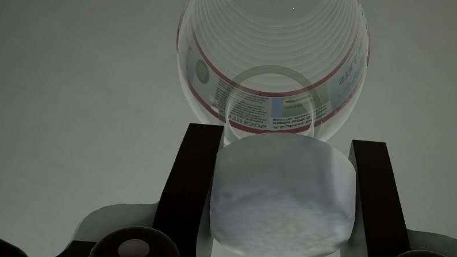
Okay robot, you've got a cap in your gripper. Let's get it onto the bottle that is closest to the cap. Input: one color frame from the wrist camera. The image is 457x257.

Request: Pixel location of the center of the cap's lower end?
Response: (282, 178)
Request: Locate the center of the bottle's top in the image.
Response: (269, 132)
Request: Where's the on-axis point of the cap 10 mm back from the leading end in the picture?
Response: (279, 222)
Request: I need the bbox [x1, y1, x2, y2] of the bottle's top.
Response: [224, 92, 314, 170]
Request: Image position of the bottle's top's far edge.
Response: (268, 170)
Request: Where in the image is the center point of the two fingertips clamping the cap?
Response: (281, 170)
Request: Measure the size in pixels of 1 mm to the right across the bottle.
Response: 4.0
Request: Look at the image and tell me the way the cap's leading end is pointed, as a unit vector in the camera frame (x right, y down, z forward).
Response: [0.05, -0.78, 0.62]
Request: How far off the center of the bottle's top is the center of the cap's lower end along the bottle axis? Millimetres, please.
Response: 36.2 mm
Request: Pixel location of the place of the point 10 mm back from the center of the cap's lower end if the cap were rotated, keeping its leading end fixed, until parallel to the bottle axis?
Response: (282, 207)
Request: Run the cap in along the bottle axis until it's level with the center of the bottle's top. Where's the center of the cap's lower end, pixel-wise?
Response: (283, 99)
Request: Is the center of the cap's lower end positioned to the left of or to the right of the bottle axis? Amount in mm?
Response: right, 3.2 mm
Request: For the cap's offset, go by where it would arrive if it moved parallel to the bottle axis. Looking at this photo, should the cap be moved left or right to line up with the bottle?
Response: It should be moved left.
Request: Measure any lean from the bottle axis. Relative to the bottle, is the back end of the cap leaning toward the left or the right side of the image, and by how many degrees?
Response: Toward the left side, 2 degrees
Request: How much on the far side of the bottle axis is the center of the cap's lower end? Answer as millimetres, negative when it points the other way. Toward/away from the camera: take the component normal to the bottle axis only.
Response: -9.4
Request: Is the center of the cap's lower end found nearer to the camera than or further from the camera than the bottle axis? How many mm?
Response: nearer, 9.4 mm
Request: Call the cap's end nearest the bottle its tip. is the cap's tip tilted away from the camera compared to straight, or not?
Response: no
